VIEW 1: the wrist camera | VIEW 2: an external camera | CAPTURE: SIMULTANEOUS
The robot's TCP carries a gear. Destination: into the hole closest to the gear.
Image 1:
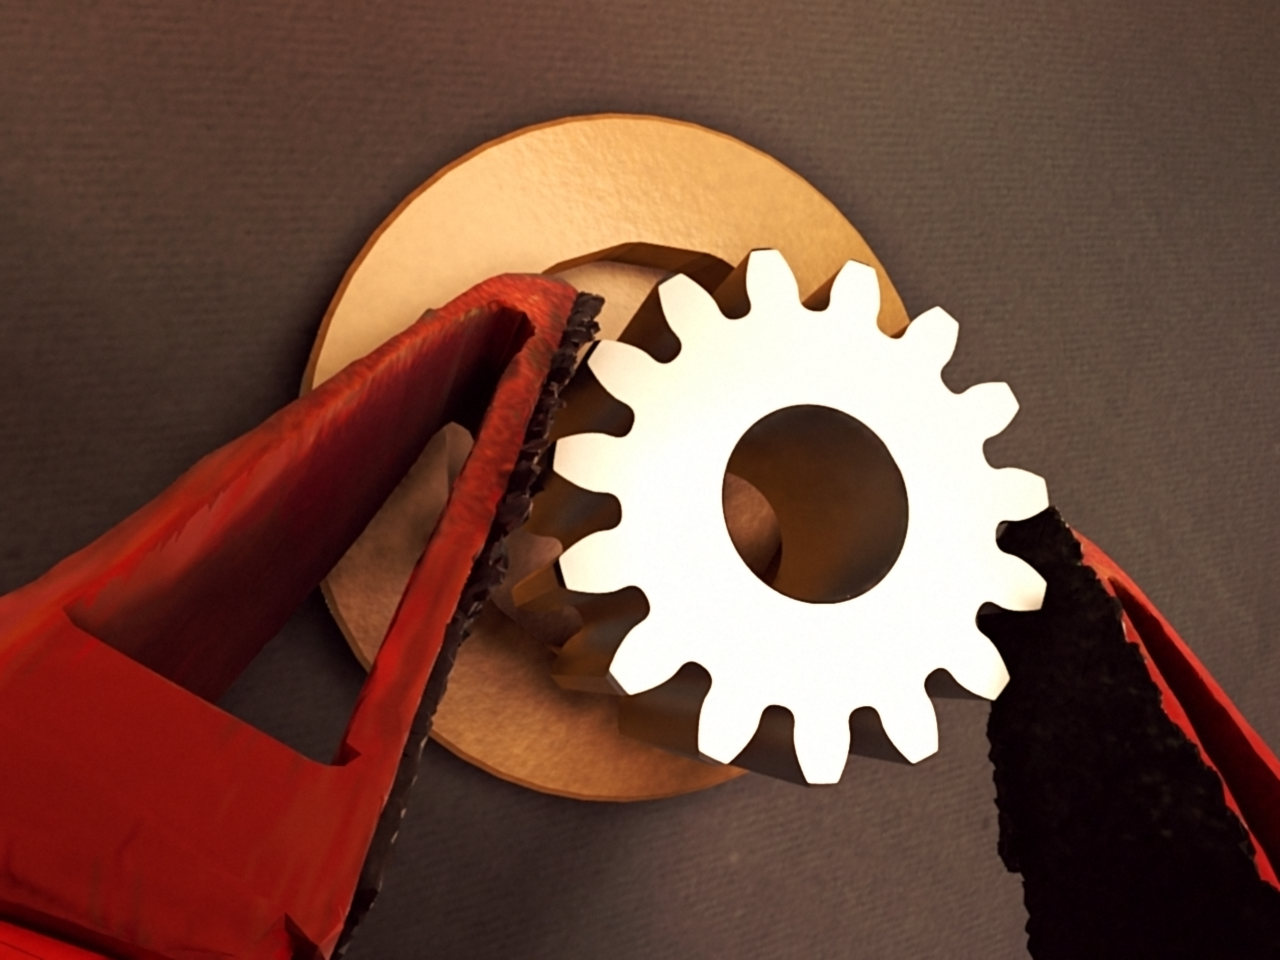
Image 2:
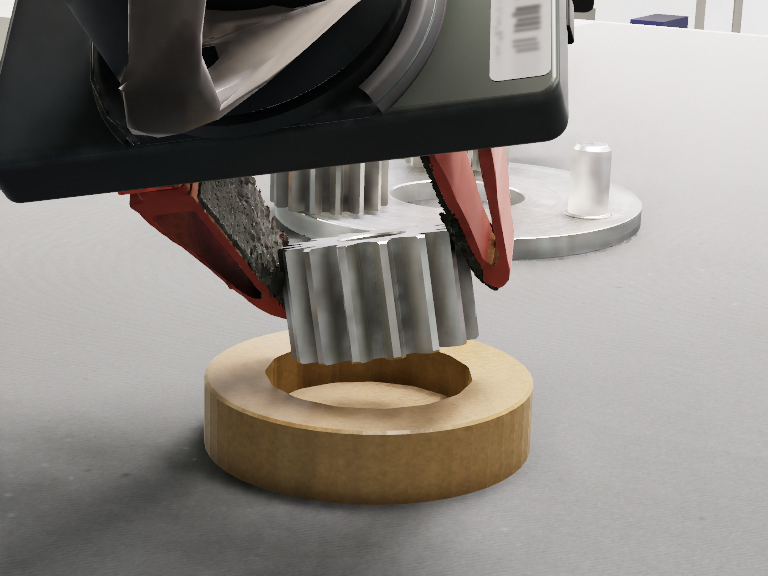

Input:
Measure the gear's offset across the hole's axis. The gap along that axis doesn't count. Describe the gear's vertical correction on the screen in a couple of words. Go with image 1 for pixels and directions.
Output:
Move it up

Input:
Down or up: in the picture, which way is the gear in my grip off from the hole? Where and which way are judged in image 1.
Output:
down

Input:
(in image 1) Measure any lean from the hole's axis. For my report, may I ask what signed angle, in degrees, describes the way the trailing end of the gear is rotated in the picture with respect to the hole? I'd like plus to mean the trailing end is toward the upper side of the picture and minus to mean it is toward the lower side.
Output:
+11°

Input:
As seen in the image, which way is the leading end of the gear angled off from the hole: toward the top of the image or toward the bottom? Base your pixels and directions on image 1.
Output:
bottom

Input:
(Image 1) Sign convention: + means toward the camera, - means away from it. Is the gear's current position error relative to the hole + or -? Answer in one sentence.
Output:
The error is -.

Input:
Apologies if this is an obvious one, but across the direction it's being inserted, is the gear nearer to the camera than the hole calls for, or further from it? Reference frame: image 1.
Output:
further

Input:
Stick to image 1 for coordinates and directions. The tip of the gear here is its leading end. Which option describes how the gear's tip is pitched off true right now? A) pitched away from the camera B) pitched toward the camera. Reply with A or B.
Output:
A

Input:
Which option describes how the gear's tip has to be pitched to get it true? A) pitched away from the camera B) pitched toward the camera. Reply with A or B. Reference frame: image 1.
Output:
B

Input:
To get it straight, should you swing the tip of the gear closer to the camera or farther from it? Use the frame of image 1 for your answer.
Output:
closer
